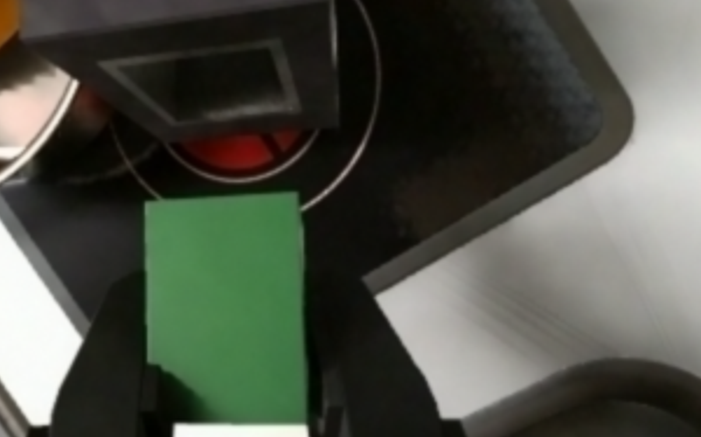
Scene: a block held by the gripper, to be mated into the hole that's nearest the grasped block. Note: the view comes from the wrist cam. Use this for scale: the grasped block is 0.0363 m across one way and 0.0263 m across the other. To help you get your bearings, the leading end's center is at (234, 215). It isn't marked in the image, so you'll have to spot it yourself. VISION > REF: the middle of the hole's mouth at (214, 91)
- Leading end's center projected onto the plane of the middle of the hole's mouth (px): (230, 89)
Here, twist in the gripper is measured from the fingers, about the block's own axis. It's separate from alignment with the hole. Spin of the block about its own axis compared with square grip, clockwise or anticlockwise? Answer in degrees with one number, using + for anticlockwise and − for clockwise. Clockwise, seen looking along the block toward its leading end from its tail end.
8
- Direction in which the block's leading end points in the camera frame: [-0.02, -0.99, 0.11]
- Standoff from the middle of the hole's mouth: 25.5 mm
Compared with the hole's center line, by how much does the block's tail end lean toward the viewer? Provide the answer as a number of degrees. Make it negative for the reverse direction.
5
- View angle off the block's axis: 79°
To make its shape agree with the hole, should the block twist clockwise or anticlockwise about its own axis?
Anticlockwise
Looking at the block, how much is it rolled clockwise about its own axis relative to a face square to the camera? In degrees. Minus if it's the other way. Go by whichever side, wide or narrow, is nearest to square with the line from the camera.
-8
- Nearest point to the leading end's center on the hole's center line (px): (219, 216)
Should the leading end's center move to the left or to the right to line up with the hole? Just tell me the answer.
Left
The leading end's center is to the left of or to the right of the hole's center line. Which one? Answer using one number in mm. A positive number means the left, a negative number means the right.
-3.1
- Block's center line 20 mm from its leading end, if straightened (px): (238, 315)
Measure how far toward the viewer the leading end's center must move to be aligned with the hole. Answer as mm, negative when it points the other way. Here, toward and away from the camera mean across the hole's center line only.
-0.7
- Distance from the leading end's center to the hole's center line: 3.2 mm
